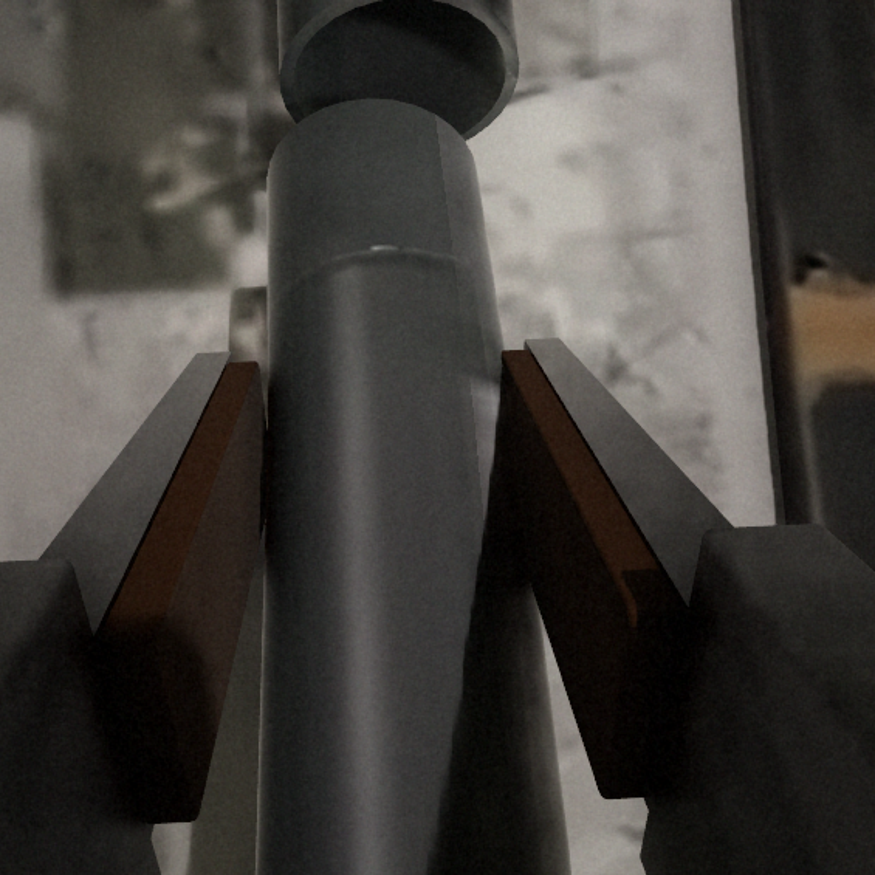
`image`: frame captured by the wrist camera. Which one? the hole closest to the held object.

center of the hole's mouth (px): (398, 83)
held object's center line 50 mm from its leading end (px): (387, 559)
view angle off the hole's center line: 51 deg
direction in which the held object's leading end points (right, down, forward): [-0.04, -0.91, 0.40]
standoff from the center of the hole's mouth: 18.8 mm
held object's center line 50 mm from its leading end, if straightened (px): (396, 580)
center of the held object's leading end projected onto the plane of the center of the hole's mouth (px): (365, 62)

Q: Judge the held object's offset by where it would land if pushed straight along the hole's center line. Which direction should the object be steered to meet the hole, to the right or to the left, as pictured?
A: It should be steered to the right.

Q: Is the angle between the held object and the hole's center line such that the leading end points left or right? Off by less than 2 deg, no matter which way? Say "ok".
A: ok

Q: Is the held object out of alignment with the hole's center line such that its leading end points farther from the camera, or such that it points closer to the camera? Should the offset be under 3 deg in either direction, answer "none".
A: farther

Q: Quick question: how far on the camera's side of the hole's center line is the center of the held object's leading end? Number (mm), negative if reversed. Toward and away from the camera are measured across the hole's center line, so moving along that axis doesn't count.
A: 4.4
